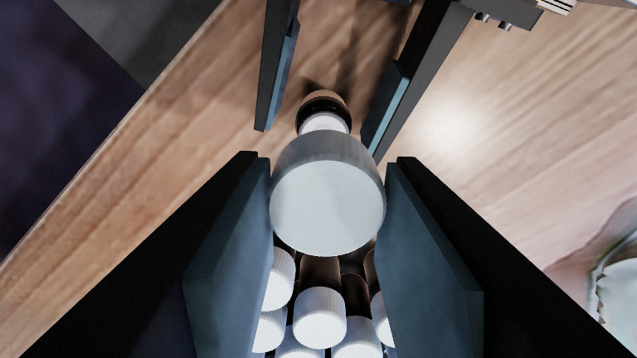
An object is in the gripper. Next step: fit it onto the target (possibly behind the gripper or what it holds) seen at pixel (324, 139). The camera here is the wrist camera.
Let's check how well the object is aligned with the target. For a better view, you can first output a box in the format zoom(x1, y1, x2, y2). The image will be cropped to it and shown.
zoom(250, 130, 410, 290)
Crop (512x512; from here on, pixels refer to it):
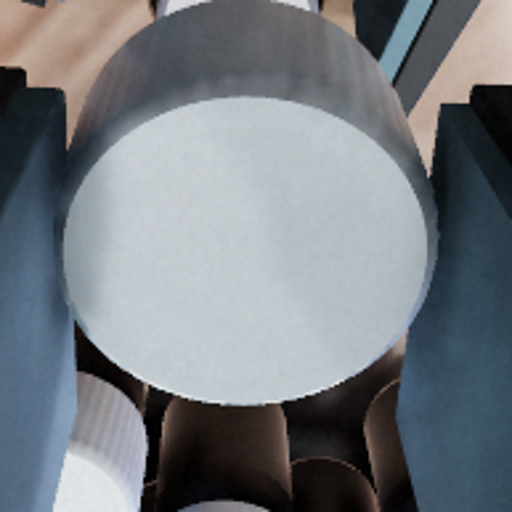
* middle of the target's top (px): (237, 29)
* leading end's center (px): (241, 155)
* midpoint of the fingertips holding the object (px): (240, 264)
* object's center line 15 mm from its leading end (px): (244, 255)
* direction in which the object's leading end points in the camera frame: [0.01, -0.46, 0.89]
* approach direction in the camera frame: [0.01, -0.40, 0.92]
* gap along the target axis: 31 mm
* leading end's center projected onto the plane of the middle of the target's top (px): (237, 47)
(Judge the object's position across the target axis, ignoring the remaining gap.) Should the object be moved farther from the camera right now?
No
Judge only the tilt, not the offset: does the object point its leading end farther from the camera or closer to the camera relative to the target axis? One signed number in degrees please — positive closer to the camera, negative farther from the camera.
+4
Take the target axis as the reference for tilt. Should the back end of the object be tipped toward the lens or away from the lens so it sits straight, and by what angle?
Toward the lens, 4°
